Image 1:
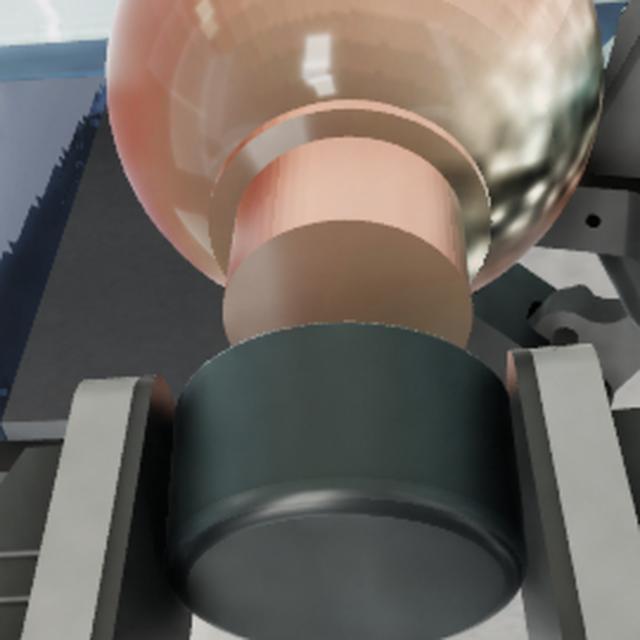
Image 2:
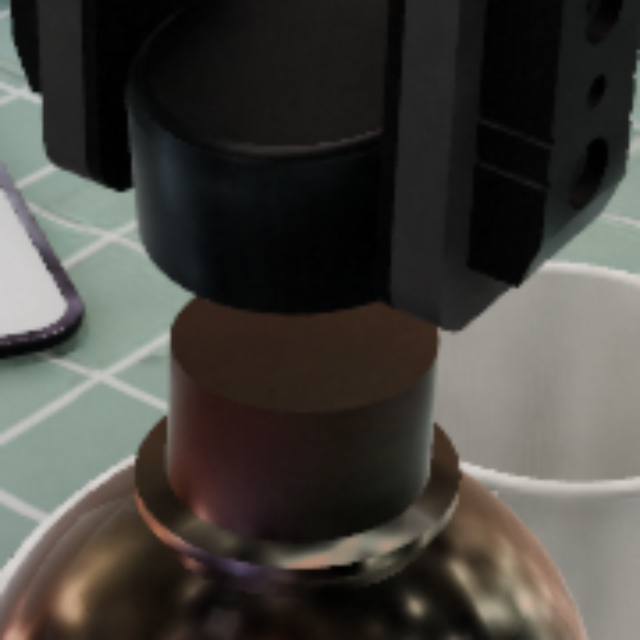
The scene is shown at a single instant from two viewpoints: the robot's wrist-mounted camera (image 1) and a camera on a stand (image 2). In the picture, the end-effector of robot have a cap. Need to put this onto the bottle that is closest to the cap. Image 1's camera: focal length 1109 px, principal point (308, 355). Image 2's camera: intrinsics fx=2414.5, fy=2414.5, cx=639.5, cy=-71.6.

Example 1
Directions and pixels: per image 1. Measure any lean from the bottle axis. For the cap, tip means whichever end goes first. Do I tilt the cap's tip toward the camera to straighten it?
No.

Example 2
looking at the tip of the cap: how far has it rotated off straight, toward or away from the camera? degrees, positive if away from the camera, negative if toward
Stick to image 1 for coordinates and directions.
-9°

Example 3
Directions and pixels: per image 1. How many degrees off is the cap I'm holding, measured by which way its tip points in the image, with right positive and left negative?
-2°
